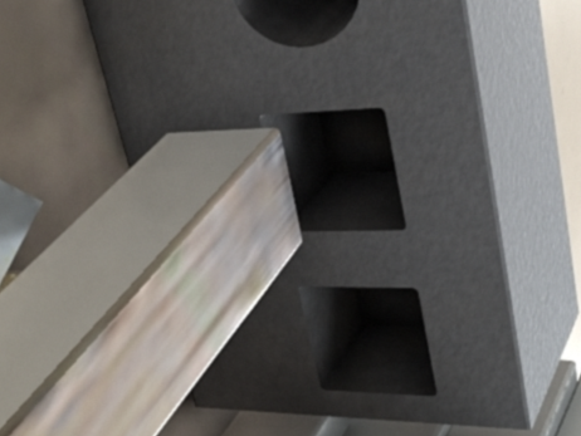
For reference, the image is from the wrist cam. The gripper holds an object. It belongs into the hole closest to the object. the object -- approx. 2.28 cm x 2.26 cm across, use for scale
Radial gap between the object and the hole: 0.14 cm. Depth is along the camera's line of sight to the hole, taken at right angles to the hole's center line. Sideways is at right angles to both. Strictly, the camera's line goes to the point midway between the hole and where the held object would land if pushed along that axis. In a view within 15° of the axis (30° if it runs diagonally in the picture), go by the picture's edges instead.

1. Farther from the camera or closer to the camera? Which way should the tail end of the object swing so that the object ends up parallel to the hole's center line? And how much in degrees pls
1° farther
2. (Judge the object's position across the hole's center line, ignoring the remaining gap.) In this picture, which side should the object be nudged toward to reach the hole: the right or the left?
It should be nudged toward the right.
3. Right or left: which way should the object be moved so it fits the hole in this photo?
right
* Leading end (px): (233, 188)
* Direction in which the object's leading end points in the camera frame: [0.47, -0.48, 0.74]
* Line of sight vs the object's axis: 35°
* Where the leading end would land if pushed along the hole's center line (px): (280, 135)
